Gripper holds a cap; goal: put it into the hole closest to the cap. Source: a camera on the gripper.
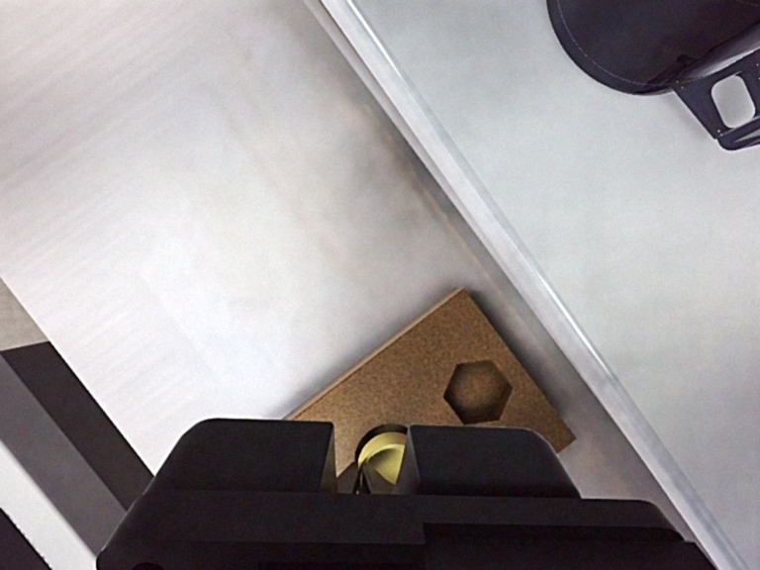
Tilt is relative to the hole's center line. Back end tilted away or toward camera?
toward
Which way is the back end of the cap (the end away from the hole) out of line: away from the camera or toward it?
Toward it
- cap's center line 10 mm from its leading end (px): [393, 477]
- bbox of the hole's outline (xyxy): [354, 423, 426, 494]
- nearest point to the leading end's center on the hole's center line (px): [390, 460]
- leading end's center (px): [391, 465]
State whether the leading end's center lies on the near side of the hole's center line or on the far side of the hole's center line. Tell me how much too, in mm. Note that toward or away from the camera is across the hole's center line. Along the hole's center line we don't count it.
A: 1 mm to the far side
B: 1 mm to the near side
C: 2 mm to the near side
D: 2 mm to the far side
D
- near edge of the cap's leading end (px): [387, 431]
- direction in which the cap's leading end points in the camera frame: [-0.03, 0.01, 1.00]
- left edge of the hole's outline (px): [354, 464]
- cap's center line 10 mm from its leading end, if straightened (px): [393, 478]
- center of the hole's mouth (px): [390, 459]
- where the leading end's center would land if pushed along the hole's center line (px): [391, 463]
